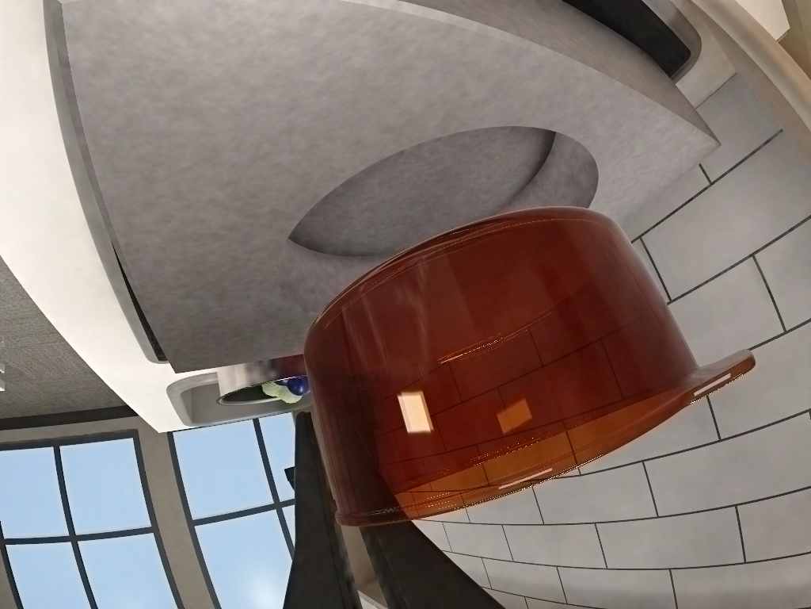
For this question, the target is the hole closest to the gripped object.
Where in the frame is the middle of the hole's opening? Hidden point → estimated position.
(447, 248)
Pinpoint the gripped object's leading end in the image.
(467, 304)
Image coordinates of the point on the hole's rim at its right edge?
(595, 193)
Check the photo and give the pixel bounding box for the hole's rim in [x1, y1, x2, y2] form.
[277, 126, 598, 317]
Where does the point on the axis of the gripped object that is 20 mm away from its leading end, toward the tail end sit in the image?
(497, 382)
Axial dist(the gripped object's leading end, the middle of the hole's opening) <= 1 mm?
No
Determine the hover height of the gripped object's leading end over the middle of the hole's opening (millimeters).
15.8
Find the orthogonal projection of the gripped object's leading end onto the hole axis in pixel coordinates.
(468, 304)
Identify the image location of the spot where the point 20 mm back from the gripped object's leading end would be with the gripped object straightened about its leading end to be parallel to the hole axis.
(496, 383)
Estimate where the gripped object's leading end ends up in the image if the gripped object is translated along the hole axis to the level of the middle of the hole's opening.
(446, 248)
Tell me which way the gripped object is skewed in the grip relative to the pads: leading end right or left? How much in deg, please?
1° left
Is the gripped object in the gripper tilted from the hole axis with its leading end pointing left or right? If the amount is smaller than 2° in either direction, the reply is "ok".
ok
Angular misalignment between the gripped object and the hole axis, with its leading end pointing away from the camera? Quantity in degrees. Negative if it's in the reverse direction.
+3
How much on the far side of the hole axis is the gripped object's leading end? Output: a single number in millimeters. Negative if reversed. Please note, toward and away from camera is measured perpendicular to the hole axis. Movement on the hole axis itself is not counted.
0.0
